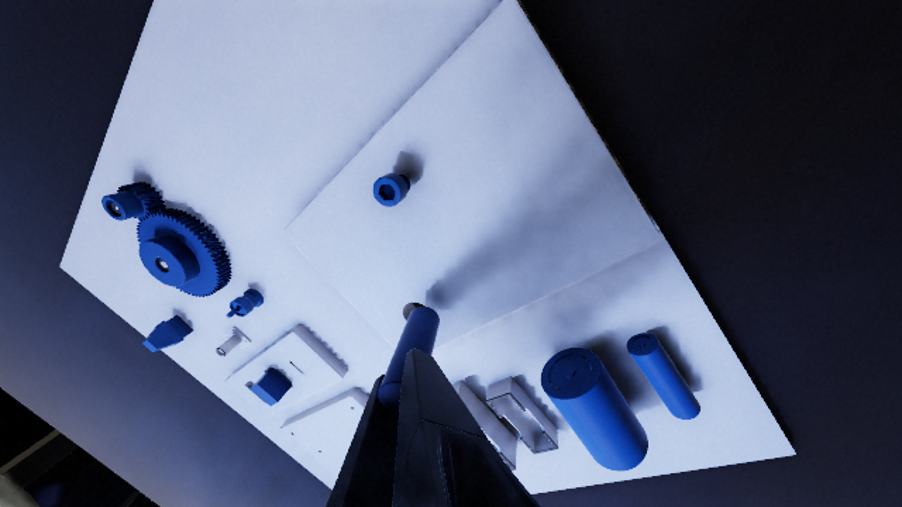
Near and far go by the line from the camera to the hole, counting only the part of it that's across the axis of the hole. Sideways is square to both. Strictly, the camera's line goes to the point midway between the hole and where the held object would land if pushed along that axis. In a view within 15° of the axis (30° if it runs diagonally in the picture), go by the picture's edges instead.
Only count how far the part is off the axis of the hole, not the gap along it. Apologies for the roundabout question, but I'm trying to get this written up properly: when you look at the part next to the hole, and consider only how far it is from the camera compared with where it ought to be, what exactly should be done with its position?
Move it farther from the camera
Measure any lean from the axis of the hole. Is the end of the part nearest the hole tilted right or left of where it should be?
left
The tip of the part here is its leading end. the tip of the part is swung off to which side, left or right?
left
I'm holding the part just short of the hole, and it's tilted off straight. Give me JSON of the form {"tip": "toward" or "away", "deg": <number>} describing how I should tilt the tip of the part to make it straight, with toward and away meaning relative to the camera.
{"tip": "toward", "deg": 7}
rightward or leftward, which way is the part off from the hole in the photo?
rightward
